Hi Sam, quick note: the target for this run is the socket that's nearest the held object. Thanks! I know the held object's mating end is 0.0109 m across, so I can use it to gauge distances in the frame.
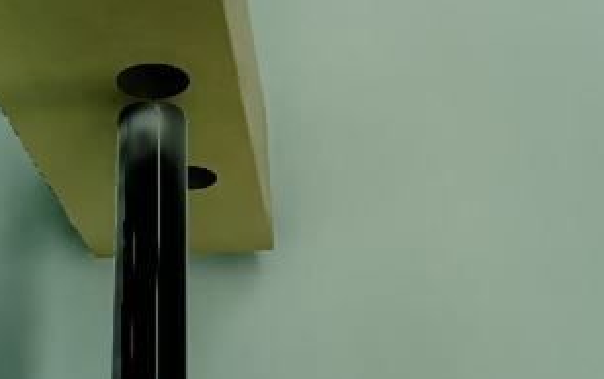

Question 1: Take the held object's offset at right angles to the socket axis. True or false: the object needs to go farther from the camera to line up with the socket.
False
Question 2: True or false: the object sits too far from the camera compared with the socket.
True
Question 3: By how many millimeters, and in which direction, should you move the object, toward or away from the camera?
2 mm toward the camera
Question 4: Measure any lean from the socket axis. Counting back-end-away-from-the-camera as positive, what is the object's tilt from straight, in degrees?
5 degrees
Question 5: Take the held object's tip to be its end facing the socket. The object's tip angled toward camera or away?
toward
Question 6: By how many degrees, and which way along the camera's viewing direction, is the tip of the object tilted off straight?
5° toward the camera
